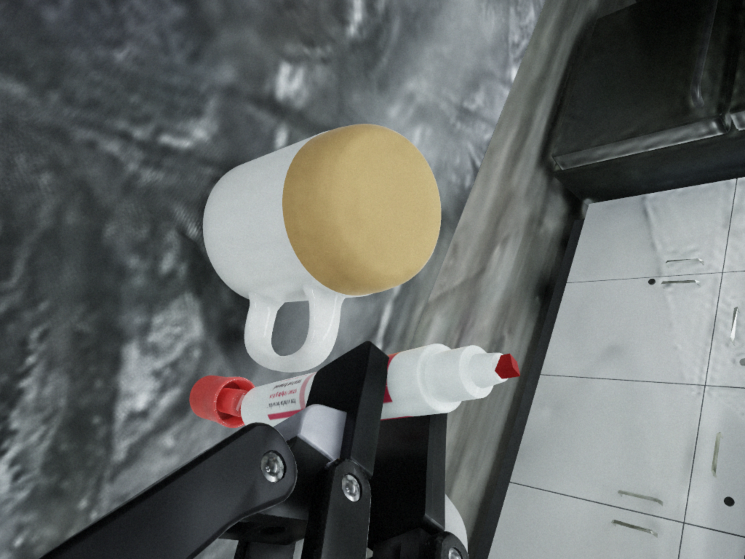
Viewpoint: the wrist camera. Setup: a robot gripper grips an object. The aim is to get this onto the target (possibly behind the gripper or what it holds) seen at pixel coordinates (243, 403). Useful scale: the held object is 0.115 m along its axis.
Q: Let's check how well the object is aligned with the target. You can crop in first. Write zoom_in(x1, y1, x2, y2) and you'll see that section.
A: zoom_in(210, 360, 330, 480)
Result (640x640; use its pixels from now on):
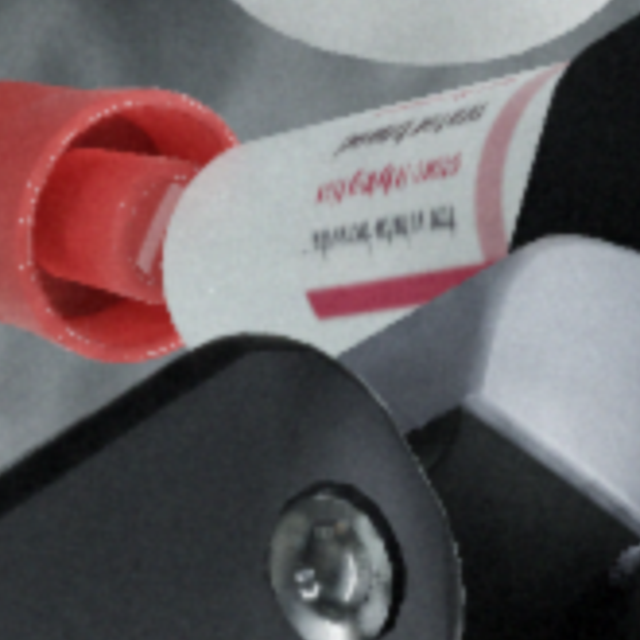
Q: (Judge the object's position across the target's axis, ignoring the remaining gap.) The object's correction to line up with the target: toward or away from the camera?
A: Toward
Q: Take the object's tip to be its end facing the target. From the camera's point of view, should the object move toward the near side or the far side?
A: Toward the near side.
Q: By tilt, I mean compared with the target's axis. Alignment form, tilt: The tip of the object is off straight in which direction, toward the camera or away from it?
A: The tip is off straight by 5° away from the camera.
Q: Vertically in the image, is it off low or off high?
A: Low
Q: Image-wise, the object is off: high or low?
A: Low
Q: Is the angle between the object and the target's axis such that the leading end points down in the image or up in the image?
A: down
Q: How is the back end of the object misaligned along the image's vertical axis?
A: Tilted up
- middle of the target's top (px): [175, 233]
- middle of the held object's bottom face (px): [271, 265]
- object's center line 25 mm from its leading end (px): [464, 230]
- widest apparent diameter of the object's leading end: 254 px
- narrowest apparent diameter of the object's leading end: 221 px
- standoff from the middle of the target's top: 4.1 mm
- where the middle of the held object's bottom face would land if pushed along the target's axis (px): [240, 258]
